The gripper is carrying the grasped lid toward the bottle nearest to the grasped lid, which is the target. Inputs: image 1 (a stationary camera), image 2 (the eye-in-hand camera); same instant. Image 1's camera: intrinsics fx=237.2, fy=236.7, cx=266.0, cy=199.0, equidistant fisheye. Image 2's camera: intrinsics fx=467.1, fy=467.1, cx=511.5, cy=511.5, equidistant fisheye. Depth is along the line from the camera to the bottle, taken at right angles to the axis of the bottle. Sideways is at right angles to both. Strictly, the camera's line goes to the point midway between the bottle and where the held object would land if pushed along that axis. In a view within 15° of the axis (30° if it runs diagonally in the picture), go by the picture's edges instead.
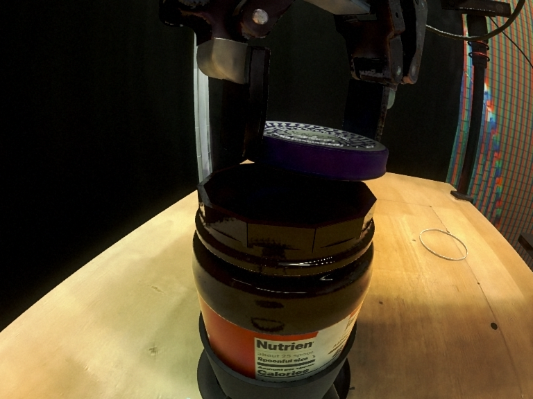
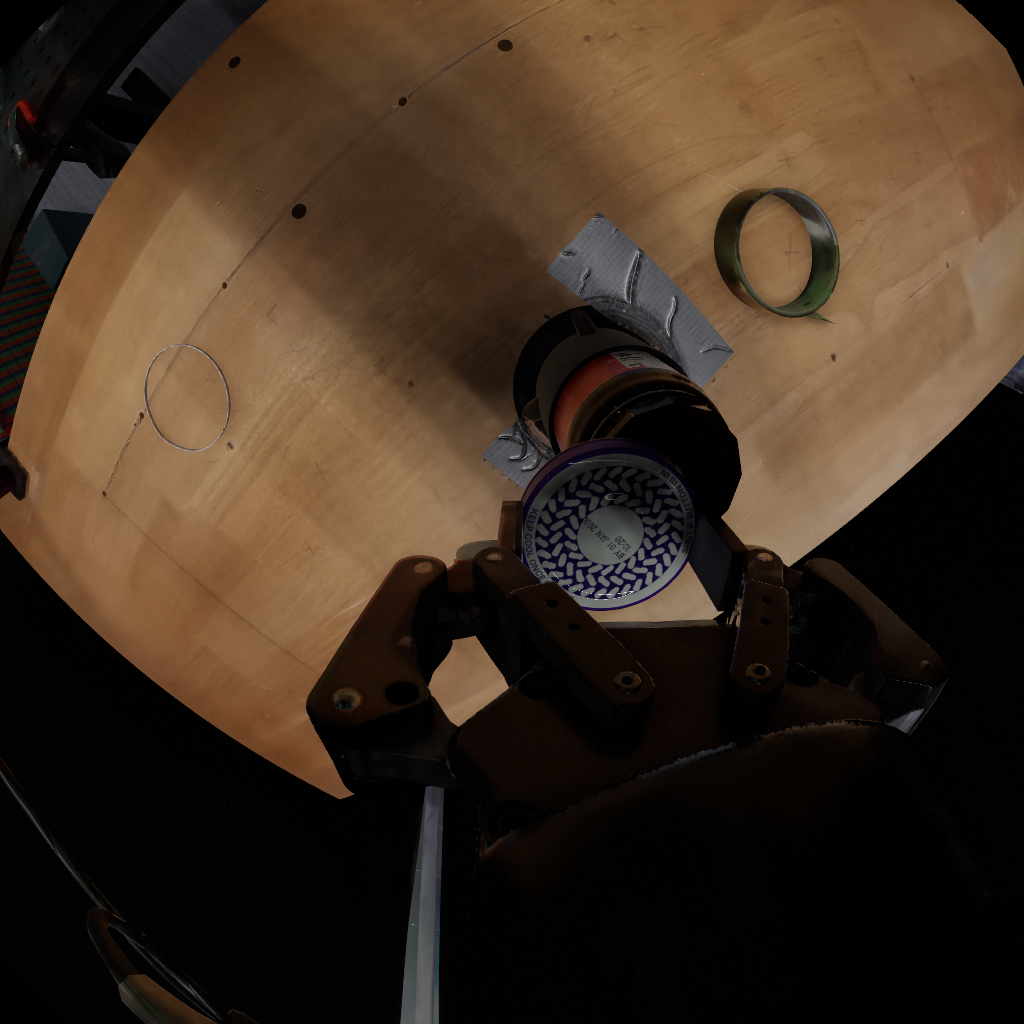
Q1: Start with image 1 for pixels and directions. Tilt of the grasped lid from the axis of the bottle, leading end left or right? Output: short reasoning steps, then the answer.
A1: Leading end at [311, 153]
10 mm back along its center line: [314, 131]
If it were straight, that would be at [312, 131]
The difference has a component of 1.7 px right
At about 2.31 px/mm, that's 1.7 / 2.31 = 0.7 mm
Its tail end leans asin(0.7 / 10) = 4° that way, so its leading end points left
=> left
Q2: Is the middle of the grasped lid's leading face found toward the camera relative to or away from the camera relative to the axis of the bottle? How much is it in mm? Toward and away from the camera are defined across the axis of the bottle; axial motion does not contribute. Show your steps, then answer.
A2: Image 1: leading end at [311, 153], bottle at [287, 183]
Image 2: leading end at [606, 525], bottle at [671, 481]
Let g be the gap along the axis, d the offset away from image 1's camera, and s the offset to the right in image 1
s ≈ 8.2 mm
In image 1 it looks 13.8 mm out along the axis: 0.94 g + 0.33 d - 0.02 s = 13.8
In image 2 it looks -28.5 mm across the axis (right is positive): -0.99 d - 0.13 s = -28.5
Solving: g = 5.1 mm, d = 27.7 mm
=> away, 27.7 mm
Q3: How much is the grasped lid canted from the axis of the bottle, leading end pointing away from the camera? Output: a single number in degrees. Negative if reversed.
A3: +1
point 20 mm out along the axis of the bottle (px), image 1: [290, 124]
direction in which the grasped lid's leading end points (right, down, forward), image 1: [-0.10, 0.90, 0.43]
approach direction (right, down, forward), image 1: [-0.02, 0.92, 0.40]
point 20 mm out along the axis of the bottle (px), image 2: [689, 506]
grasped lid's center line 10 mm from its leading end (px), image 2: [611, 538]
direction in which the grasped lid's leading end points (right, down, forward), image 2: [0.02, -0.43, 0.90]
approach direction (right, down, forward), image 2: [-0.03, -0.49, 0.87]
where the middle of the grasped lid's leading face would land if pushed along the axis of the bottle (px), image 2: [604, 518]
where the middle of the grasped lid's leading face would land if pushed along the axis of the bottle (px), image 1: [310, 164]
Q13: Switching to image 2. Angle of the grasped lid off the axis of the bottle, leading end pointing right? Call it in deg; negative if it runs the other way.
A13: 0
